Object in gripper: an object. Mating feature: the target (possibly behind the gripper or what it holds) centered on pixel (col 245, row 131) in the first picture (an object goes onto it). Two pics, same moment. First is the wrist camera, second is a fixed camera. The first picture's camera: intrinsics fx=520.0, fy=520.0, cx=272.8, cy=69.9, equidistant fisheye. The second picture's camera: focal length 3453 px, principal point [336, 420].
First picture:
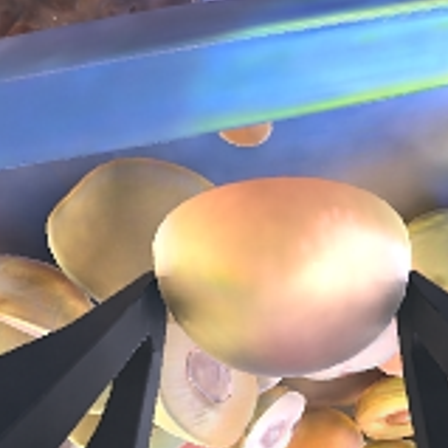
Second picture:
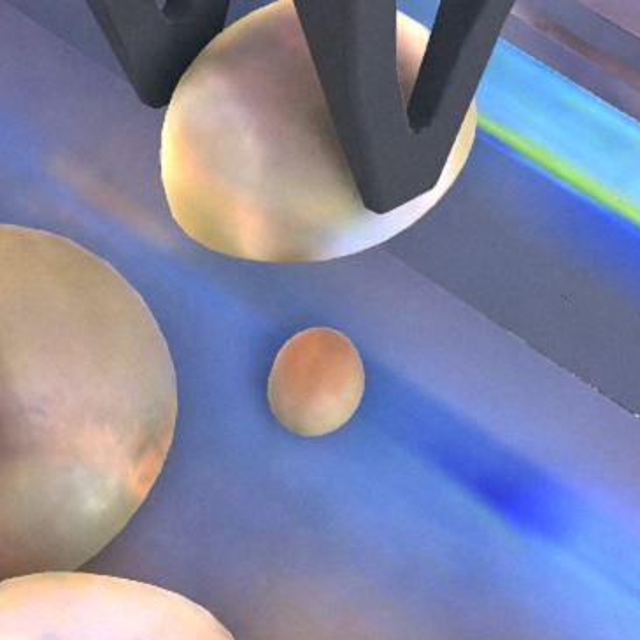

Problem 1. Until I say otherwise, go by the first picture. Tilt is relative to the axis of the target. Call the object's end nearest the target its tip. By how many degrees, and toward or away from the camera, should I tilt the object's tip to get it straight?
2 degrees, away from the camera.

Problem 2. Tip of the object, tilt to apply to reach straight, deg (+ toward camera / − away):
-2°

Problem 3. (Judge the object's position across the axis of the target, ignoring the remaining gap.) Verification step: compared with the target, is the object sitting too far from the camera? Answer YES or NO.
NO

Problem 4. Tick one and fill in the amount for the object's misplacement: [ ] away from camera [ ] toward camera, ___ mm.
Toward camera, 4.9 mm

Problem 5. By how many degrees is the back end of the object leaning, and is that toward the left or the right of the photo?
15°, toward the left.

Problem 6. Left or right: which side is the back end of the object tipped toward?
Left

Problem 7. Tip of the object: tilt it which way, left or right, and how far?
15° to the left

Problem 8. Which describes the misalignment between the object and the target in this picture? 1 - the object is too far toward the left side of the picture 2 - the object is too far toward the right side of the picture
1

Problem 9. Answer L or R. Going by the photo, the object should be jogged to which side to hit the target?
R

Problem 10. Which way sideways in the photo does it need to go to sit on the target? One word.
right
